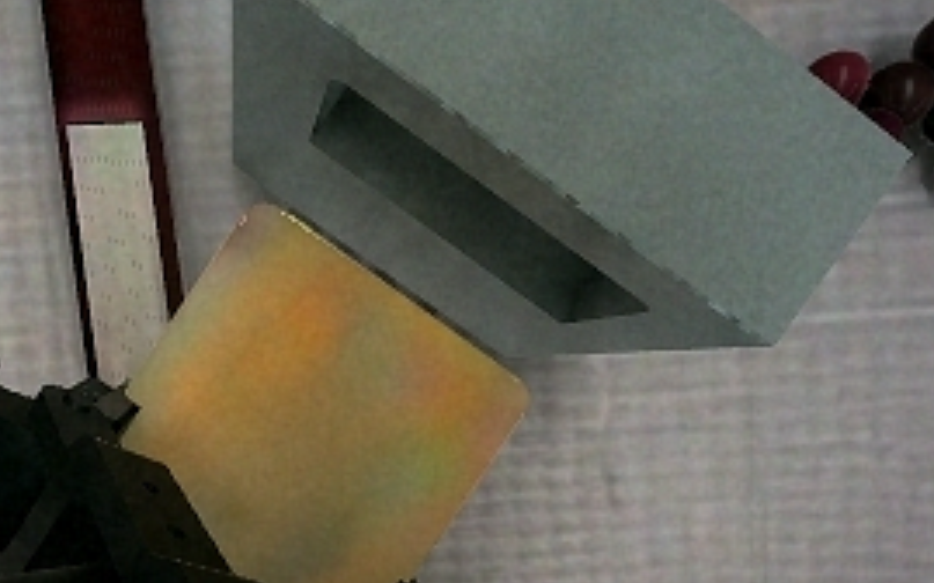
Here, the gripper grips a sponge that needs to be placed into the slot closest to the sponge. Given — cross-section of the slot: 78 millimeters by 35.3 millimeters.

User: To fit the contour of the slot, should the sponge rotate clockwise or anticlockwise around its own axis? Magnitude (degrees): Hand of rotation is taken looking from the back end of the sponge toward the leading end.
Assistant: anticlockwise, 2°
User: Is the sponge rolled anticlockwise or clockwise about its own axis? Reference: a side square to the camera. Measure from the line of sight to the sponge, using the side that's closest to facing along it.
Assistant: clockwise
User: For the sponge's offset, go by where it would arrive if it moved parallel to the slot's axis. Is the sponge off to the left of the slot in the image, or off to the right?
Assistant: It's off to the left.
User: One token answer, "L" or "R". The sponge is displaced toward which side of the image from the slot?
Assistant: L
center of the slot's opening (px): [463, 217]
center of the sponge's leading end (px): [386, 300]
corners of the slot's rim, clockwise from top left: [331, 73], [655, 311], [561, 324], [308, 141]
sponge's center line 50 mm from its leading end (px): [264, 480]
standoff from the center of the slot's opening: 23.3 mm
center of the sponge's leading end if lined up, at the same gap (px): [403, 306]
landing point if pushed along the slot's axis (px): [444, 215]
